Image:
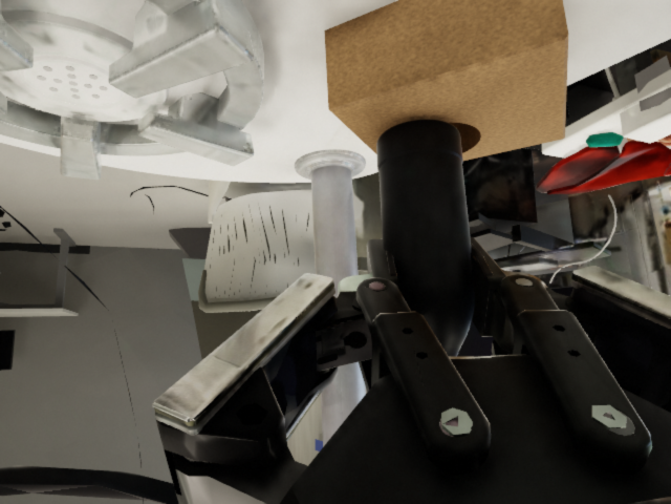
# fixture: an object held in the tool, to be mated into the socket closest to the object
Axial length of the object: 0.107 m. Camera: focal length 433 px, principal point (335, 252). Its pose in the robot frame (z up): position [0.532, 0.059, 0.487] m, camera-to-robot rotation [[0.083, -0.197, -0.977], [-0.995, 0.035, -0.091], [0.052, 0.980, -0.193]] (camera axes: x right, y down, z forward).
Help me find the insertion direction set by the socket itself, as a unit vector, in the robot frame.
[0.00, 0.00, -1.00]
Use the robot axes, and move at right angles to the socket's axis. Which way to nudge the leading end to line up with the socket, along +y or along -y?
-y
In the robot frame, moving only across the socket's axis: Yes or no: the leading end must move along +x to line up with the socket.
no
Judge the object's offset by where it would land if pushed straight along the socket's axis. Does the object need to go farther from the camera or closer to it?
Farther from the camera, by 10.0 mm.
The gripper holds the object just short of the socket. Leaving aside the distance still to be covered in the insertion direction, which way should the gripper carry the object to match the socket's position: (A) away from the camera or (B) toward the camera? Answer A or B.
A
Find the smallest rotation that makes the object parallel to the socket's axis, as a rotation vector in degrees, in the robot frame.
[1, 0, 0]
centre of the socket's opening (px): (436, 143)
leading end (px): (417, 137)
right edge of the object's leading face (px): (460, 131)
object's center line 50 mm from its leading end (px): (427, 265)
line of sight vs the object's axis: 65°
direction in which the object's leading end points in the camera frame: [-0.03, -0.98, 0.19]
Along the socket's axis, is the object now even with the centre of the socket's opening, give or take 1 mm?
yes
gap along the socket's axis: 0.7 mm
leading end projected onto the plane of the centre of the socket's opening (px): (417, 135)
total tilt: 1°
